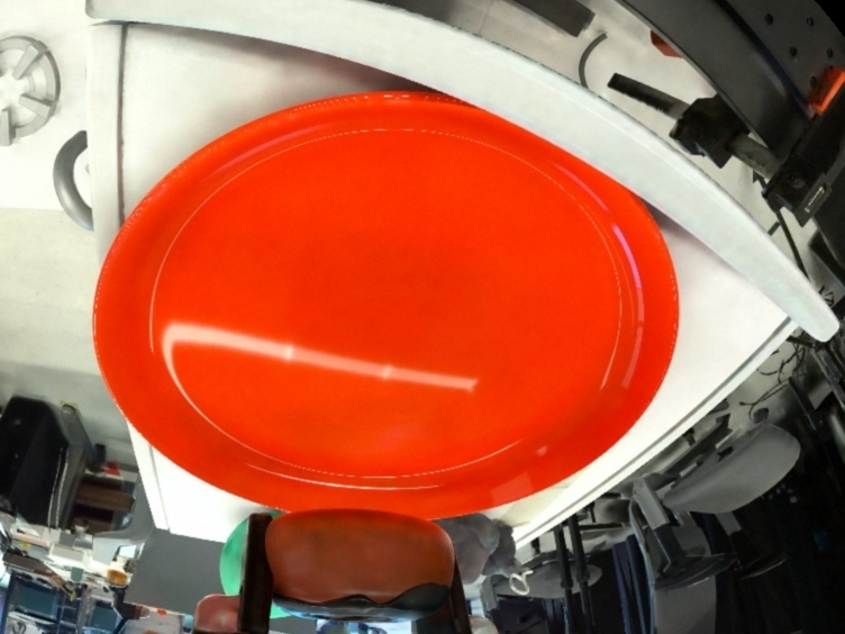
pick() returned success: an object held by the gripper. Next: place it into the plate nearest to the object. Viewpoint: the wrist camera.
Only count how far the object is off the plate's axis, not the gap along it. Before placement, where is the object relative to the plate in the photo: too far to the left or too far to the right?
It's too far to the left.

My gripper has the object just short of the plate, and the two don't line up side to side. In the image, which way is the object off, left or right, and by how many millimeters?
Left, 11 mm

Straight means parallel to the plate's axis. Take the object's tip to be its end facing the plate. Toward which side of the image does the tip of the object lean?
Right

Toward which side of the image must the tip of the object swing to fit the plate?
Left

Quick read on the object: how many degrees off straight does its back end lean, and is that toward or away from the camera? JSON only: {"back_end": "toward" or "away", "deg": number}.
{"back_end": "away", "deg": 8}

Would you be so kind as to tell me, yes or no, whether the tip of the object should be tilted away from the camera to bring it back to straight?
Yes

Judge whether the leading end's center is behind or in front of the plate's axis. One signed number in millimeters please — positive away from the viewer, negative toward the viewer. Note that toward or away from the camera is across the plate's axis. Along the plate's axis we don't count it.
22
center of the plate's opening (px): (390, 407)
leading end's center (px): (356, 530)
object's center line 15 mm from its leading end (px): (353, 577)
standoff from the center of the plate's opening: 31 mm
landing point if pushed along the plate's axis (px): (357, 446)
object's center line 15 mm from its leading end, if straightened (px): (355, 576)
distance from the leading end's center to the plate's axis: 25 mm
